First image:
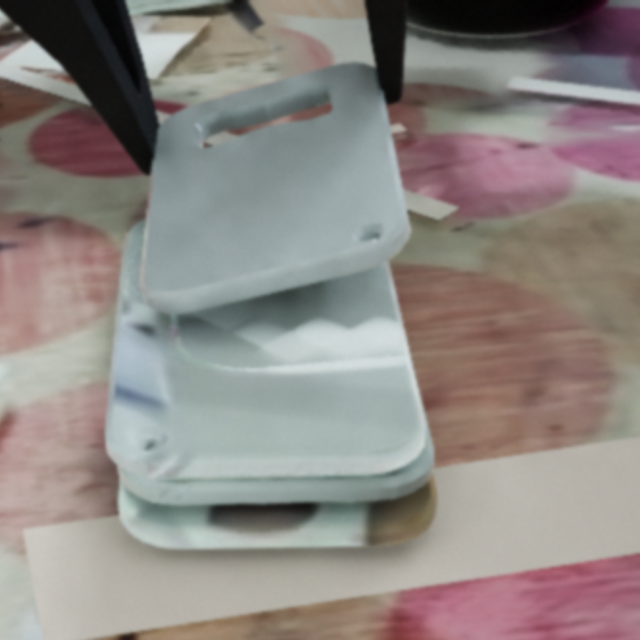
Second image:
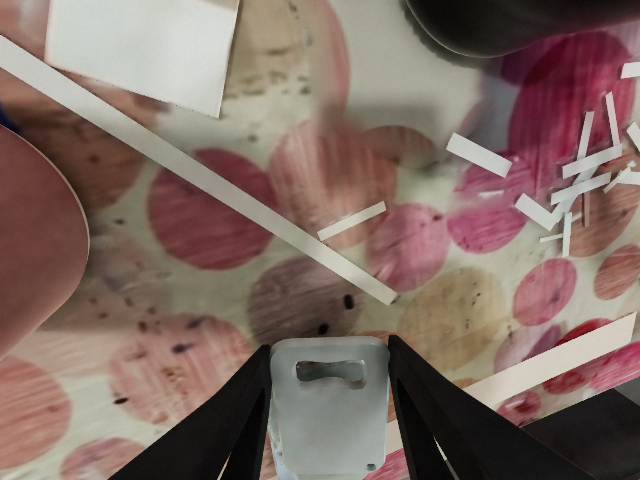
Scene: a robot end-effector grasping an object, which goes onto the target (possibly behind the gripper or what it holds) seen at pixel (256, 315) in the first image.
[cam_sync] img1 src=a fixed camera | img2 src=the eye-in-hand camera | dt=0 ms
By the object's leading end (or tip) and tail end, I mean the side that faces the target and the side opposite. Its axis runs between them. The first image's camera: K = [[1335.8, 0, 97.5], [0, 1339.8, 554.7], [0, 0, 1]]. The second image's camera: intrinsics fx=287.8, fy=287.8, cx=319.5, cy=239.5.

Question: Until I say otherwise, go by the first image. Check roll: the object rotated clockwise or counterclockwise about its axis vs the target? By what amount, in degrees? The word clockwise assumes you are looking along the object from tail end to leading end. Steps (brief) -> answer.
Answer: Across its leading end, its midline runs from (152, 219) to (396, 155)
Matched to the target, that would run from (152, 221) to (395, 154)
So it's rolled about 2° clockwise
=> Clockwise, 2°
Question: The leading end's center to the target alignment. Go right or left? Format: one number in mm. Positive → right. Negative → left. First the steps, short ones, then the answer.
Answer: Leading end at (271, 188), target at (256, 315)
Gap along the axis ≈ 9.0 mm
Pushed straight on, it lands at (270, 233)
Its miss has a component of 12.9 px right
Scale that way ≈ 5.6 px/mm
Offset = 12.9 / 5.6 = 2.3 mm
=> -2.3
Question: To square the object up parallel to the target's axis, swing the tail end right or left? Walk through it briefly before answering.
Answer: Leading end at (271, 188)
10 mm back along its center line: (258, 138)
If it were straight, that would be at (272, 135)
The difference has a component of 13.8 px left
At about 5.62 px/mm, that's 13.8 / 5.62 = 2.5 mm
Its tail end leans asin(2.5 / 10) = 14° that way, so its leading end points right
=> Right
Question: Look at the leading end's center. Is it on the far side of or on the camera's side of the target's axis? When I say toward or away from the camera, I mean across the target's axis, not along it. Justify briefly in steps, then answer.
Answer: The first image: leading end at (271, 188), target at (256, 315)
The second image: leading end at (331, 407), target at (323, 438)
Let g be the gap along the axis, d the offset away from the first image's camera, and s the offset to the right in the first image
s ≈ 2.3 mm
In the first image it looks 22.8 mm out along the axis: 0.86 g + 0.5 d = 22.8
In the second image it looks -9.2 mm out along the axis: 0.82 g - 0.56 d + 0.08 s = -9.2
Solving: g = 9.1 mm, d = 30.0 mm
=> Far side
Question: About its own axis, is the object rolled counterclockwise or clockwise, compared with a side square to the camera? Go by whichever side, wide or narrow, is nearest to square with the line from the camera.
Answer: Clockwise
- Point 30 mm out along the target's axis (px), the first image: (258, 146)
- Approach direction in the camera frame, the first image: [0.07, 0.76, 0.64]
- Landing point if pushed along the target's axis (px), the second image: (326, 390)
